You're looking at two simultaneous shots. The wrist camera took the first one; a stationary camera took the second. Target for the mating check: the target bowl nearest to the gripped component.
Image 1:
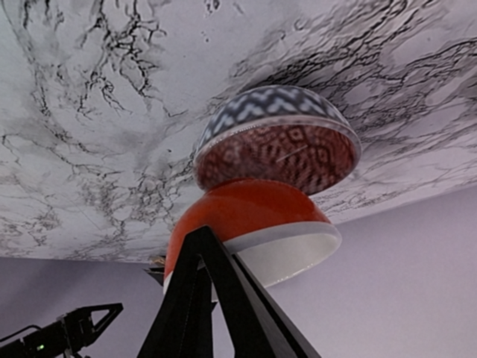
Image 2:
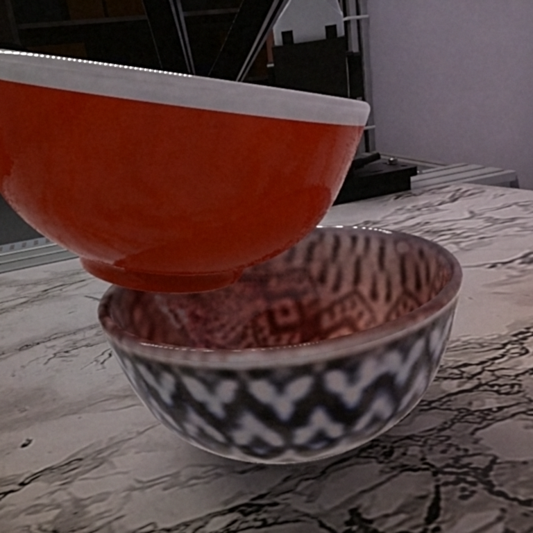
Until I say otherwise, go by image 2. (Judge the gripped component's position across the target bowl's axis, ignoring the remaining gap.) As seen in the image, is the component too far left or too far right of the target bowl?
Too far left

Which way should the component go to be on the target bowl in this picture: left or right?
right

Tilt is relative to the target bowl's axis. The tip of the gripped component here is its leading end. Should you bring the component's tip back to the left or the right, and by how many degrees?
The right, 14°
